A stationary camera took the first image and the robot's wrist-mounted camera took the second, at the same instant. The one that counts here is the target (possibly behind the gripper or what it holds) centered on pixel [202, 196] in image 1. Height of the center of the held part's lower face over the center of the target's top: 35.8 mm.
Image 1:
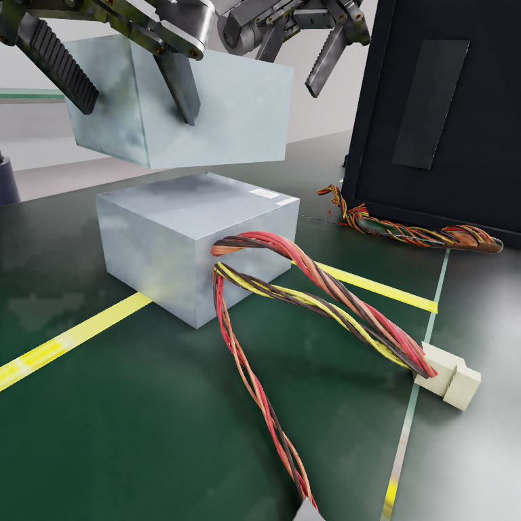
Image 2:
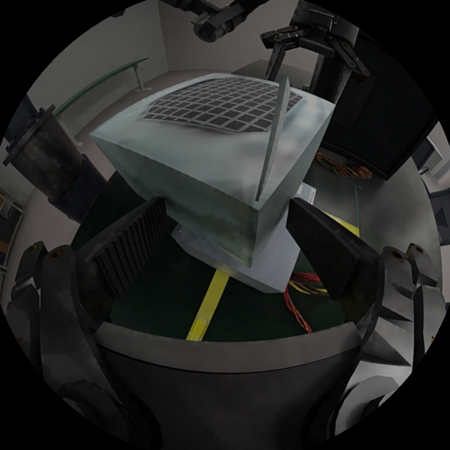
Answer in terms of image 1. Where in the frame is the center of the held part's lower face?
x=182, y=152
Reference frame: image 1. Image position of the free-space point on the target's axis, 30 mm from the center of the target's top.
x=202, y=166
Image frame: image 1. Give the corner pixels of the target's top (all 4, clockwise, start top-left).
x=93, y=194, x=207, y=171, x=300, y=198, x=195, y=239
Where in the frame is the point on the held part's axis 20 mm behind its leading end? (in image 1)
x=182, y=132
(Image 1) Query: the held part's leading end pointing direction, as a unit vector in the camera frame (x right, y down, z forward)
[-0.08, 0.91, 0.41]
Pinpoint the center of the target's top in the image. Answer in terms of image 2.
x=254, y=207
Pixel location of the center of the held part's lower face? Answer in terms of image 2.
x=229, y=172
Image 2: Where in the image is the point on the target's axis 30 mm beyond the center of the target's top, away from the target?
x=258, y=193
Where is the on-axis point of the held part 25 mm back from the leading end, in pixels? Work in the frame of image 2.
x=229, y=153
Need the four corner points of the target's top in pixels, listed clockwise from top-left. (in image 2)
x=230, y=151, x=316, y=188, x=284, y=293, x=169, y=234
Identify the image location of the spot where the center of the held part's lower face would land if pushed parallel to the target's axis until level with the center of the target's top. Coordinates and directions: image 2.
x=228, y=190
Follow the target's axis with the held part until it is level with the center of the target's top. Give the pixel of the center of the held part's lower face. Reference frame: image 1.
x=183, y=186
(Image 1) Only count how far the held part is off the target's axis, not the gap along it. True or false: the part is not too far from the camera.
False
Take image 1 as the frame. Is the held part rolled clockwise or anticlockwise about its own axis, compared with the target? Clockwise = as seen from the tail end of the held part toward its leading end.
clockwise
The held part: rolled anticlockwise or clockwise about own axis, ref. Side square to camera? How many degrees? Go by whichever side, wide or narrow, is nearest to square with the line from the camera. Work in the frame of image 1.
34° anticlockwise
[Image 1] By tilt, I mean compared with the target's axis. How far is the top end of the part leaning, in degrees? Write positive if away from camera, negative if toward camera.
+4°
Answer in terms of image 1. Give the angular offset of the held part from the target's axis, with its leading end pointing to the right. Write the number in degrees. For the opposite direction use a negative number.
-1
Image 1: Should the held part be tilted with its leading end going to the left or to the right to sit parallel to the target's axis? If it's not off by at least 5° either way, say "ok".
ok
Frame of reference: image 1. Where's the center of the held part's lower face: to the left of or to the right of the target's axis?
left
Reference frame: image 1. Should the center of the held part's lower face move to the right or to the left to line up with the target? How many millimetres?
19.6 mm right
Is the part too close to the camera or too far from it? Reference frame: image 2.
Too far
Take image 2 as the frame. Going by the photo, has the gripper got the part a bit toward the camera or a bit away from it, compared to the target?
A bit away from the camera, 18.7 mm.
